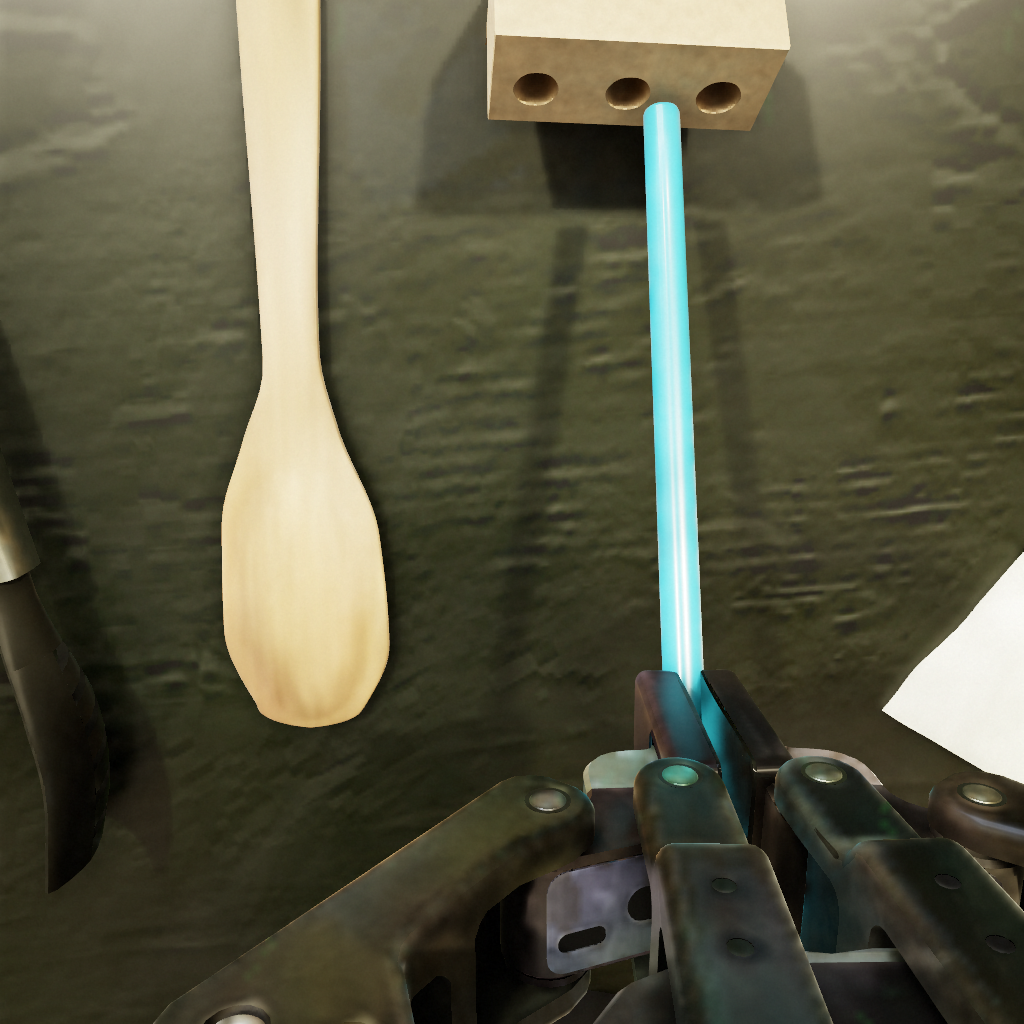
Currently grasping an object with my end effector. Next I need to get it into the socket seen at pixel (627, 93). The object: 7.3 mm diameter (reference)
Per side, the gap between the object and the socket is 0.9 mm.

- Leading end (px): [661, 110]
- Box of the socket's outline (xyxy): [605, 77, 650, 109]
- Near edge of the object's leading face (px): [660, 99]
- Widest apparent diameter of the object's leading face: 37 px
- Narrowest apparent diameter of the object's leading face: 21 px
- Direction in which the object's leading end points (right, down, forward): [-0.01, -0.98, 0.18]
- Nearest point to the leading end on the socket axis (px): [628, 103]
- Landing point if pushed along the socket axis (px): [660, 101]
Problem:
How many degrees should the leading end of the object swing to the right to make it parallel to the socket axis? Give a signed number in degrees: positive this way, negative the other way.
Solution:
-2
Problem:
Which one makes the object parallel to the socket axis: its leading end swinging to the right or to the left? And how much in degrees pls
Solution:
Left, 2°
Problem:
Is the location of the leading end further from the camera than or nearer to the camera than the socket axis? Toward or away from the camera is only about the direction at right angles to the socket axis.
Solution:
Further
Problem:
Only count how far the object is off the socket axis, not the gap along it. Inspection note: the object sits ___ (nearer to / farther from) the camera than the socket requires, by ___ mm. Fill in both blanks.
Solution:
Farther from, 3.4 mm
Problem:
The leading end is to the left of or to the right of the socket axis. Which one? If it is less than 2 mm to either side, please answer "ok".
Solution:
Right
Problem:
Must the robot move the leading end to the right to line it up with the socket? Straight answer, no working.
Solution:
No
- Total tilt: 6°
